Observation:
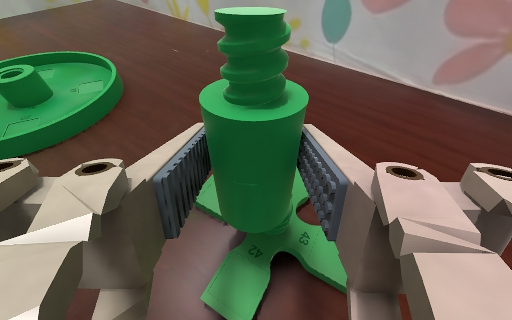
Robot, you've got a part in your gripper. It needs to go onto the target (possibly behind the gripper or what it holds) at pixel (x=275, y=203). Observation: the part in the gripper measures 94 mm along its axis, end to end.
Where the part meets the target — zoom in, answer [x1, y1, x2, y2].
[160, 70, 340, 250]
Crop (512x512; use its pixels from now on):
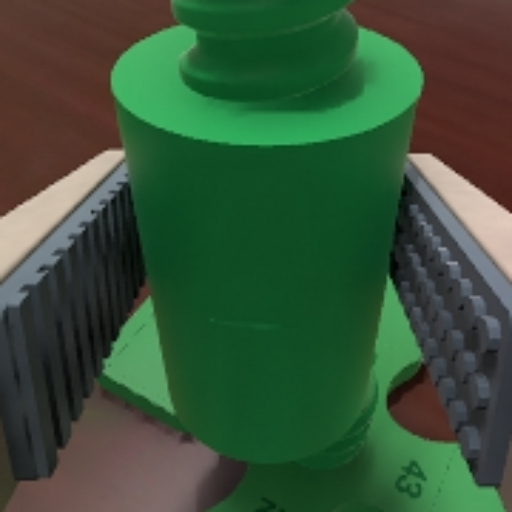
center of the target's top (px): (328, 379)
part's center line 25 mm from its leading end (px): (267, 287)
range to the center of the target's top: 14.0 cm
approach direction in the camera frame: [-0.02, 0.65, 0.76]
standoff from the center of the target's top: 11.5 mm

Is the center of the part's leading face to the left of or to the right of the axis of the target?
left

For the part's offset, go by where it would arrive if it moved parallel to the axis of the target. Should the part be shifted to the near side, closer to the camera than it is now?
No

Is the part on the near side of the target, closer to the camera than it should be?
Yes

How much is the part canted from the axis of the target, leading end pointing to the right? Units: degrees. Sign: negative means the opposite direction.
2

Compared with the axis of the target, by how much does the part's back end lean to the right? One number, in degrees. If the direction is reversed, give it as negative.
-2

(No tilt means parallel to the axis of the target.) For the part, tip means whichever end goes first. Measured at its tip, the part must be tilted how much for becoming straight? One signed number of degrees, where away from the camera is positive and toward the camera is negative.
+8°

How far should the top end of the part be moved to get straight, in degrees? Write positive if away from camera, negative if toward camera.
-8°
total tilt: 9°
